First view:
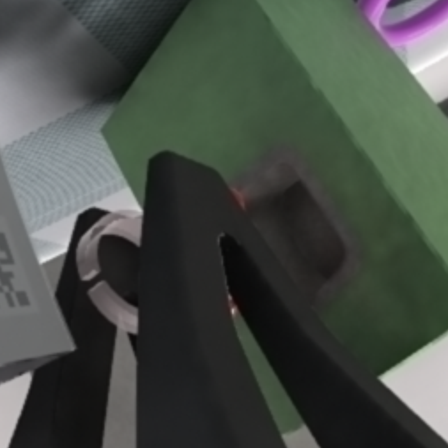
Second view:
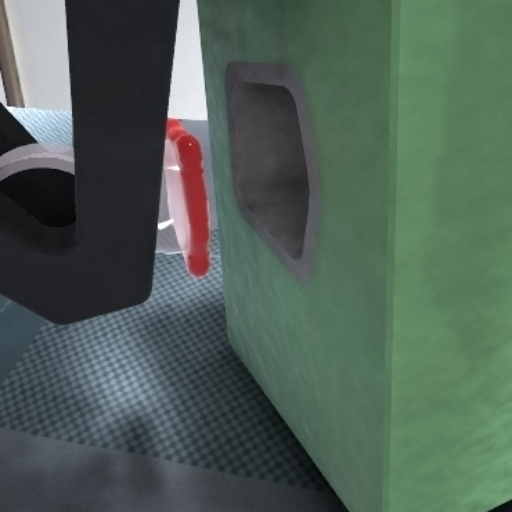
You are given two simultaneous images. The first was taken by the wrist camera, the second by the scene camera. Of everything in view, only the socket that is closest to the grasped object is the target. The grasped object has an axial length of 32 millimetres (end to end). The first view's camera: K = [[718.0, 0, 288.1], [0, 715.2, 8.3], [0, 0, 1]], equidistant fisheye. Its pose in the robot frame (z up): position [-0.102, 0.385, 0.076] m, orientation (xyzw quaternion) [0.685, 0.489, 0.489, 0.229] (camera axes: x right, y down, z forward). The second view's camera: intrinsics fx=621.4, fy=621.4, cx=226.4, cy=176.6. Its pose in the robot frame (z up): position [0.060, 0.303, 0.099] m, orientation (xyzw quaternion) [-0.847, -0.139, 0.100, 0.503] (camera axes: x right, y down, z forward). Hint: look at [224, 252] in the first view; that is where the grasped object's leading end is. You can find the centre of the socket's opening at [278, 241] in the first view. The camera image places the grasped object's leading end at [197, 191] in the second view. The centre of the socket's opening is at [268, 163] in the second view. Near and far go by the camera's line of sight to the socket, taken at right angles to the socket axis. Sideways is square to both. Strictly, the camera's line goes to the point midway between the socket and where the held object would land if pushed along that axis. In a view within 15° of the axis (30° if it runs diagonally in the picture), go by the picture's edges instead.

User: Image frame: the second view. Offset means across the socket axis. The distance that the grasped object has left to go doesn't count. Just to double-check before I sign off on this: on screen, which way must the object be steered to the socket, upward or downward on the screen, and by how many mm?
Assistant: Upward, 2 mm
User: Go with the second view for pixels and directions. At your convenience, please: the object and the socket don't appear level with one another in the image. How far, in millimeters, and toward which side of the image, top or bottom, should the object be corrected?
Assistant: Toward the top, 2 mm
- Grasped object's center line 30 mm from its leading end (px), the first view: [100, 279]
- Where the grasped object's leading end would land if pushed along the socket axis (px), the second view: [272, 173]
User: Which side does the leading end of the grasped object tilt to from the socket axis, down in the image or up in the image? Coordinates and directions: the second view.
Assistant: Down
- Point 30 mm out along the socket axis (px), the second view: [78, 206]
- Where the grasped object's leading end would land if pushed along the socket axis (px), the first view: [270, 239]
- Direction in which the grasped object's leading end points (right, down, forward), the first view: [0.55, 0.13, 0.83]
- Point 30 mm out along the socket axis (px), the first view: [158, 275]
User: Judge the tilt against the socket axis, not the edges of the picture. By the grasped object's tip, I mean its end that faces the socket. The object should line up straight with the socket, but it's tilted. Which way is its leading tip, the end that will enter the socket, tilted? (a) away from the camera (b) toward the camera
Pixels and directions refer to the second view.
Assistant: b
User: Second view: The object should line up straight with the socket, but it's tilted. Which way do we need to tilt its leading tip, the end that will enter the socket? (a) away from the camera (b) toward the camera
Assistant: a
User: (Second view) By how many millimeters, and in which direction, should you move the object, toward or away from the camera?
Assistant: 1 mm away from the camera
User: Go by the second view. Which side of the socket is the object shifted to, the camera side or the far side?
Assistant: The camera side, 1 mm.
